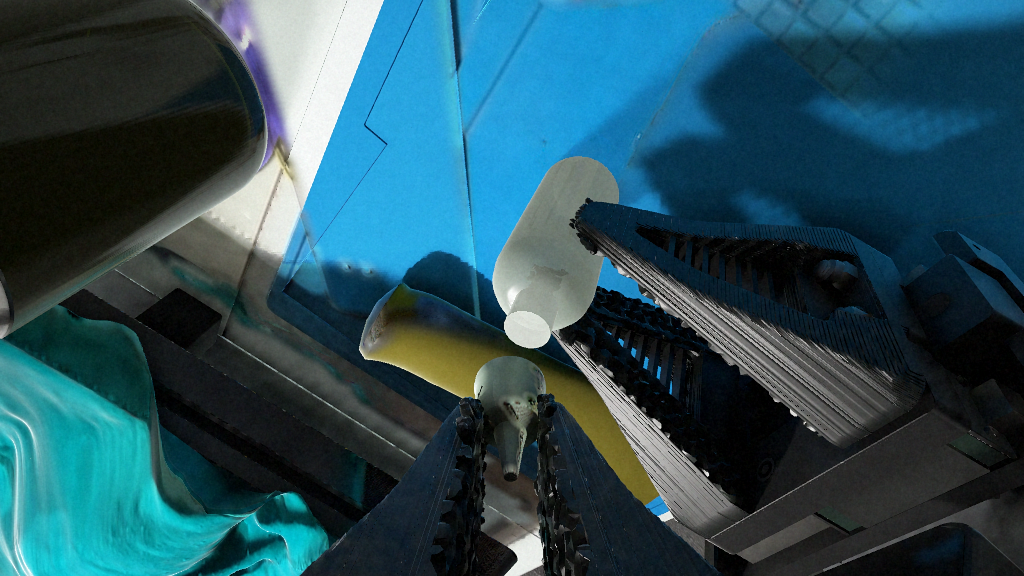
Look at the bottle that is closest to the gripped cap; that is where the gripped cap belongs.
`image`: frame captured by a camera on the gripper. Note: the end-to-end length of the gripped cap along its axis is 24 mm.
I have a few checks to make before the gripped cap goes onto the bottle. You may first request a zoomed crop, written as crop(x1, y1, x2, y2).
crop(320, 240, 580, 500)
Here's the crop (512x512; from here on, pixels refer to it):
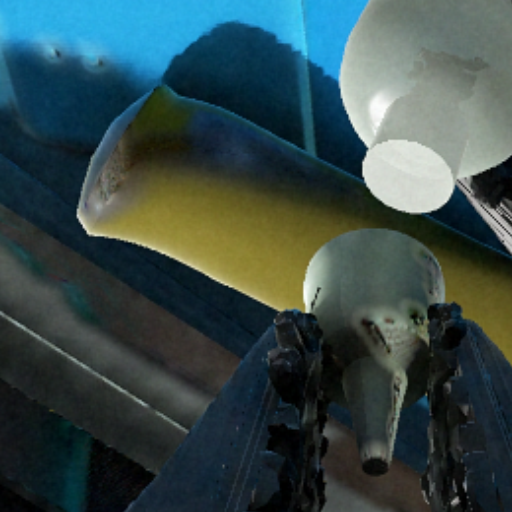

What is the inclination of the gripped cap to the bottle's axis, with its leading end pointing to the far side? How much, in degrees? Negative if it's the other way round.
+11

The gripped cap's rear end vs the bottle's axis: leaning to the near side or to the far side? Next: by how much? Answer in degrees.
11° to the near side

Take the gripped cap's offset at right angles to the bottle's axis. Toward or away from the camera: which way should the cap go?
Toward the camera

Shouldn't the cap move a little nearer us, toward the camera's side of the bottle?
Yes
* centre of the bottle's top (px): (407, 177)
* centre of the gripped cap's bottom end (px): (374, 284)
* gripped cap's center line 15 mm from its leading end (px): (374, 389)
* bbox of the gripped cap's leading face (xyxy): [304, 227, 444, 338]
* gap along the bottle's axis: 14.1 mm
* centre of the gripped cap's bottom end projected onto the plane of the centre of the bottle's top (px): (407, 198)
